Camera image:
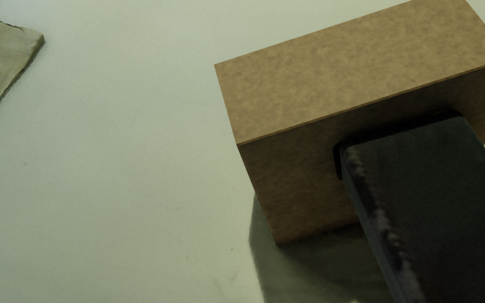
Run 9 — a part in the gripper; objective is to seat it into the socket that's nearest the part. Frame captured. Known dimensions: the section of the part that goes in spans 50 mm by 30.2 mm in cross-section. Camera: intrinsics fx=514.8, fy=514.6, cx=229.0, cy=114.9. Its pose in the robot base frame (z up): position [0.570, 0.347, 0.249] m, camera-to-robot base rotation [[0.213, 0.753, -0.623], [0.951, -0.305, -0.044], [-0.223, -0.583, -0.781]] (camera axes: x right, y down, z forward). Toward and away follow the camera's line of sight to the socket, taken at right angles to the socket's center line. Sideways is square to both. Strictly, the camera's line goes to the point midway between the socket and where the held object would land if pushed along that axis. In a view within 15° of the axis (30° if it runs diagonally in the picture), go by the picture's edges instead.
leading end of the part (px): [395, 140]
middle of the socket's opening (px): [394, 145]
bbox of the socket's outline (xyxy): [331, 103, 459, 182]
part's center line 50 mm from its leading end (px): [456, 255]
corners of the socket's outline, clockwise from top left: [331, 143], [459, 103], [450, 147], [336, 182]
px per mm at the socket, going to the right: 2.5

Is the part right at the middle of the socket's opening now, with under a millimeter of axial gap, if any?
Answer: yes
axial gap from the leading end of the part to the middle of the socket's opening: 0 mm
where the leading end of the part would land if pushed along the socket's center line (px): [395, 140]

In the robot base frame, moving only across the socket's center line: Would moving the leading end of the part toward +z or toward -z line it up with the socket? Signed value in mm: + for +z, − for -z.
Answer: -4

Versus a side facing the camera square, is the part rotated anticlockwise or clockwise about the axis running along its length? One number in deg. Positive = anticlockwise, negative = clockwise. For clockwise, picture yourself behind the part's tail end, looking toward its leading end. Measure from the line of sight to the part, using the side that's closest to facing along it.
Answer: -17

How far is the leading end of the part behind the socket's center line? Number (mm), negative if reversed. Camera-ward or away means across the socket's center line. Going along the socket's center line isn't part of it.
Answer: -3

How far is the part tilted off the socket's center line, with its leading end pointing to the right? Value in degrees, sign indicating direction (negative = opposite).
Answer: 0

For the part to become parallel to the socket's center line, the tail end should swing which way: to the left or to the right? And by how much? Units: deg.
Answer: 0 deg

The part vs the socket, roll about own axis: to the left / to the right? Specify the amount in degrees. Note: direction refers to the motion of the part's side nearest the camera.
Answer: right, 1 deg

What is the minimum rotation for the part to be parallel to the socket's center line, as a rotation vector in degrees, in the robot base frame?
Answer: [0, -1, -1]

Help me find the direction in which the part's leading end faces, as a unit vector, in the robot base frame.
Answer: [-1.00, -0.01, 0.01]

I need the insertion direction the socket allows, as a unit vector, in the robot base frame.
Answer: [-1.00, 0.00, 0.00]
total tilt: 1 deg
